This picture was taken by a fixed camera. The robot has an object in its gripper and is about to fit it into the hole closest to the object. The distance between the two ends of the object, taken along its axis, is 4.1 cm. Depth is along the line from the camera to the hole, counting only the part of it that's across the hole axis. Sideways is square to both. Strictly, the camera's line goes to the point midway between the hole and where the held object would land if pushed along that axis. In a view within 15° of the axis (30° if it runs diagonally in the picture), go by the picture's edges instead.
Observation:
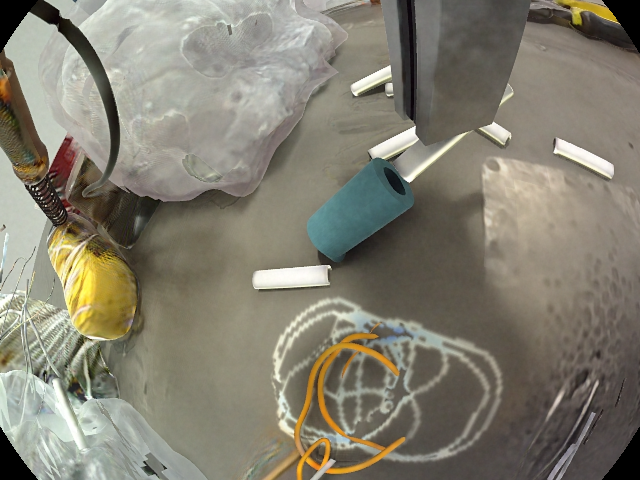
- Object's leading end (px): (400, 172)
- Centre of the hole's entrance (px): (394, 180)
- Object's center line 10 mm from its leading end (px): (426, 151)
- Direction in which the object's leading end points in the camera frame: [-0.63, 0.53, 0.56]
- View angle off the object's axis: 80°
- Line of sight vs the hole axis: 69°
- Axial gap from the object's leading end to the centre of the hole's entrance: 4 mm
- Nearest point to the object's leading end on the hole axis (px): (403, 174)
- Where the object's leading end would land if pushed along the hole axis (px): (391, 179)
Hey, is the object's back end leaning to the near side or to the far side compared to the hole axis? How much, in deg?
8° to the far side
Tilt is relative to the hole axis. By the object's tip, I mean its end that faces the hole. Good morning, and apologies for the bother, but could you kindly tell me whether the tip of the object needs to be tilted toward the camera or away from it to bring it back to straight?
Away
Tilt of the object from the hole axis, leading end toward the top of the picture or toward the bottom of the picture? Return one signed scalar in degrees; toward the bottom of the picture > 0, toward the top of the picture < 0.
1
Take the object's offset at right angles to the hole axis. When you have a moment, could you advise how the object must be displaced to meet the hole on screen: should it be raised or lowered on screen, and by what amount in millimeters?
Lowered, 1 mm
